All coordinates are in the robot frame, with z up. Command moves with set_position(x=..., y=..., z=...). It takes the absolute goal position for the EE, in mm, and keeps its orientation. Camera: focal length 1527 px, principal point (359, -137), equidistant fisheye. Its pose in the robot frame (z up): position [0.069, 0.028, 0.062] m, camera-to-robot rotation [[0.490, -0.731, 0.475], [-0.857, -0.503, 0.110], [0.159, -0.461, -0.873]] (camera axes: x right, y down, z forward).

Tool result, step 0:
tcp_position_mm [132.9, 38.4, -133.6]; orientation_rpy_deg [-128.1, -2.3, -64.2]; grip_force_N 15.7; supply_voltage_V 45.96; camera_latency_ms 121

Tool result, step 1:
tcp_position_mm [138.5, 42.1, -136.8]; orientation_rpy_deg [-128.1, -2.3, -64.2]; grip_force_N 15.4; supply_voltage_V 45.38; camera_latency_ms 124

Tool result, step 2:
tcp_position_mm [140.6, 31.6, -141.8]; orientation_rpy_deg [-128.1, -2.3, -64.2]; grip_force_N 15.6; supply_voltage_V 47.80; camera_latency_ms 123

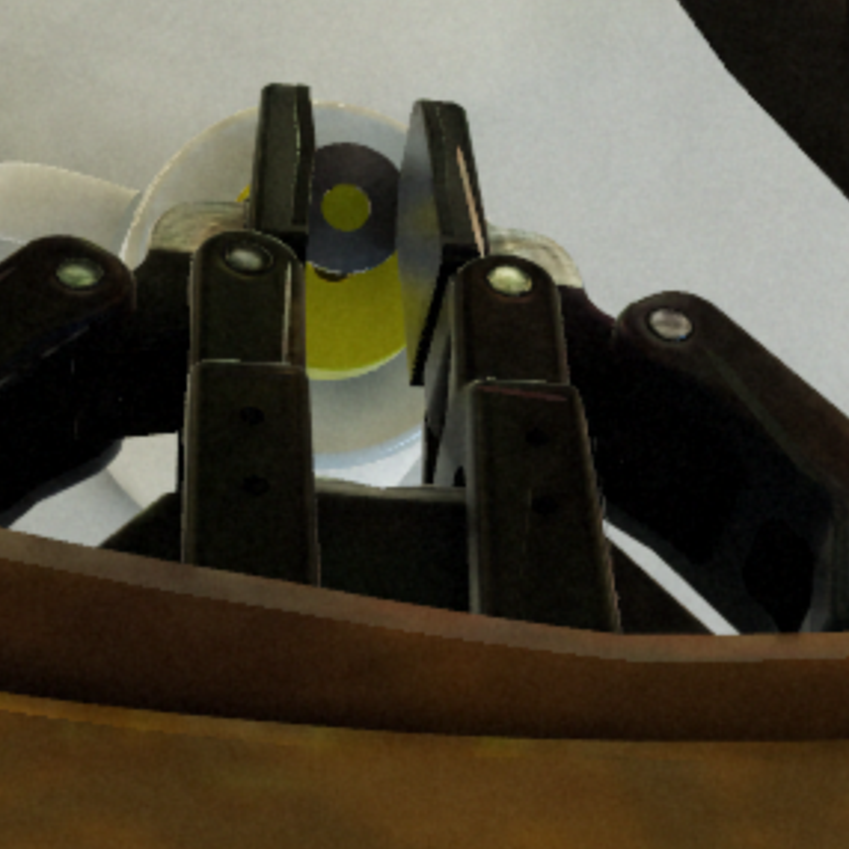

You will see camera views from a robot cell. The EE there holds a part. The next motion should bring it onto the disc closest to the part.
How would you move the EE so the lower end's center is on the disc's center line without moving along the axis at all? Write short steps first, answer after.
Now at [140.6, 31.6, -141.8]
Move by [-0.5, -2.5, 0.0]
x: 140.6 - 0.5 = 140.1
y: 31.6 - 2.5 = 29.1
z: -141.8 + 0.0 = -141.8
=> set_position(x=140.1, y=29.1, z=-141.8)
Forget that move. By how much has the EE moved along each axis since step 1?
[2.1, -10.5, -5.0]
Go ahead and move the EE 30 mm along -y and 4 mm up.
set_position(x=140.6, y=1.6, z=-137.8)
